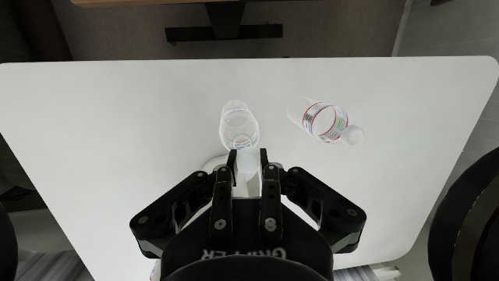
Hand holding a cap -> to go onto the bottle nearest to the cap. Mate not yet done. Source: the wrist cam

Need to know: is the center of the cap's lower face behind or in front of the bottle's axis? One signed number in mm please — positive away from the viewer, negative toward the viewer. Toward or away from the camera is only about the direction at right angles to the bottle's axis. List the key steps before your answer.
Leading end at [248, 157], bottle at [242, 146]
Gap along the axis ≈ 26.9 mm
Pushed straight on, it lands at [245, 147]
Its miss has a component of 2.1 px away from the viewer
Scale that way ≈ 0.72 px/mm
Offset = 2.1 / 0.72 = 2.9 mm
So: 2.9
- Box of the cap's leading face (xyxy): [235, 146, 261, 168]
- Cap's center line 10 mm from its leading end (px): [248, 162]
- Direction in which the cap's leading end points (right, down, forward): [0.00, -0.42, 0.91]
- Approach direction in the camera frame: [-0.13, -0.37, 0.92]
